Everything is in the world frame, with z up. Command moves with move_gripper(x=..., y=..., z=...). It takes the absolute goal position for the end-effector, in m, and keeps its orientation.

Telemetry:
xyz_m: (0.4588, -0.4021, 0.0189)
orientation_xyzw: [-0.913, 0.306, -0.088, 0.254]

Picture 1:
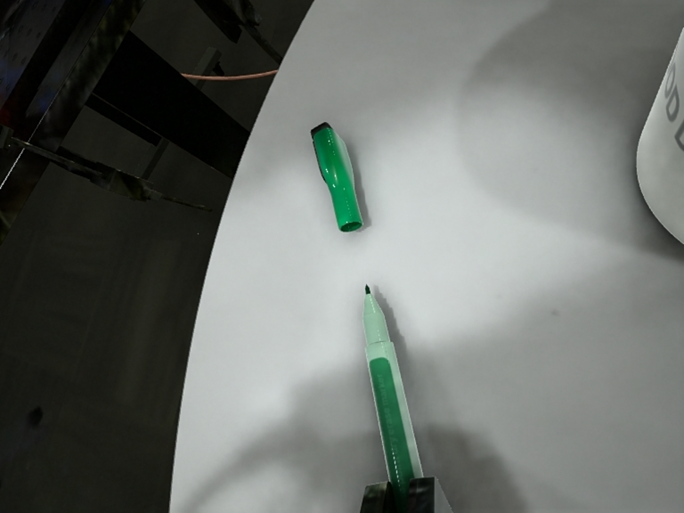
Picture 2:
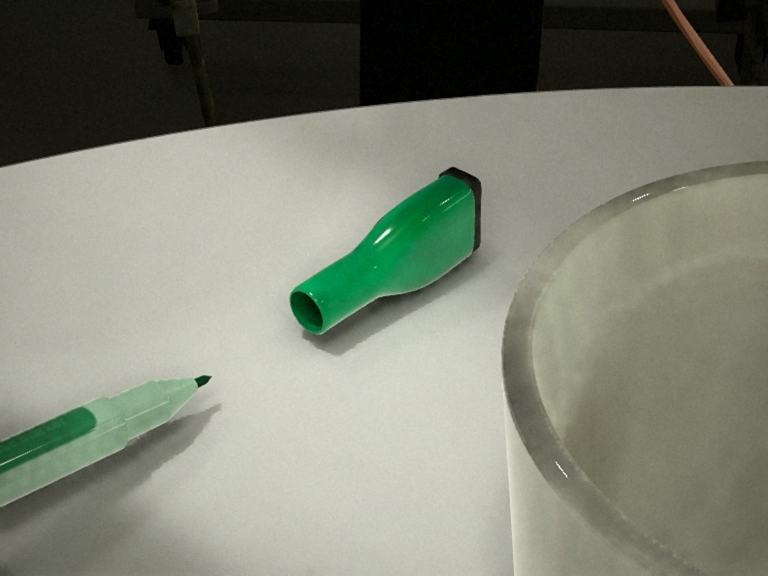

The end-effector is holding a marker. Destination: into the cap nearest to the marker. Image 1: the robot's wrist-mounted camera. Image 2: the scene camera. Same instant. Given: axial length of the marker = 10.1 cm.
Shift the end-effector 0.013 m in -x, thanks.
move_gripper(x=0.4458, y=-0.4021, z=0.0189)
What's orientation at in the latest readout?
[-0.913, 0.306, -0.088, 0.254]
